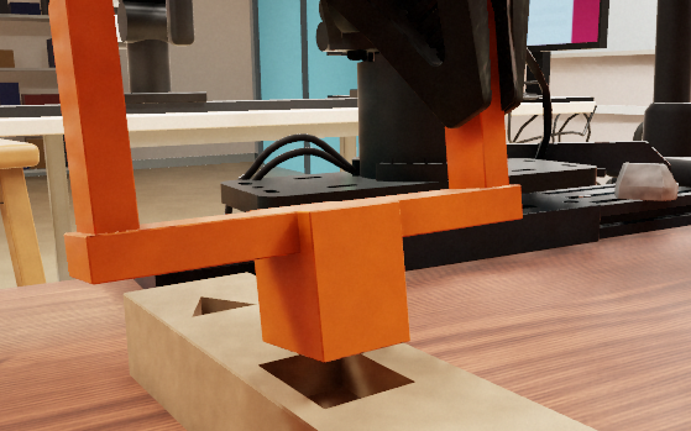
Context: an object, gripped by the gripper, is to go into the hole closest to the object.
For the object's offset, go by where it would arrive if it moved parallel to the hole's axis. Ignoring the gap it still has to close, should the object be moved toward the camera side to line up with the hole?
Yes
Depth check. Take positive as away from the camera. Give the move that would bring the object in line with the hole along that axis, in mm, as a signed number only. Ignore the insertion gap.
-1.6
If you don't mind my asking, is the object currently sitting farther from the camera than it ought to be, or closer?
farther
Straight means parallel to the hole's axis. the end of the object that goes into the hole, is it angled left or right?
right
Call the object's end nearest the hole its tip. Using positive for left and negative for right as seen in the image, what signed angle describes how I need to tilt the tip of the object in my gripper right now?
4°
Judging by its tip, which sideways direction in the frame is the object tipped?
Right
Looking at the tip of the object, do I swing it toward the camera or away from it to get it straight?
Away
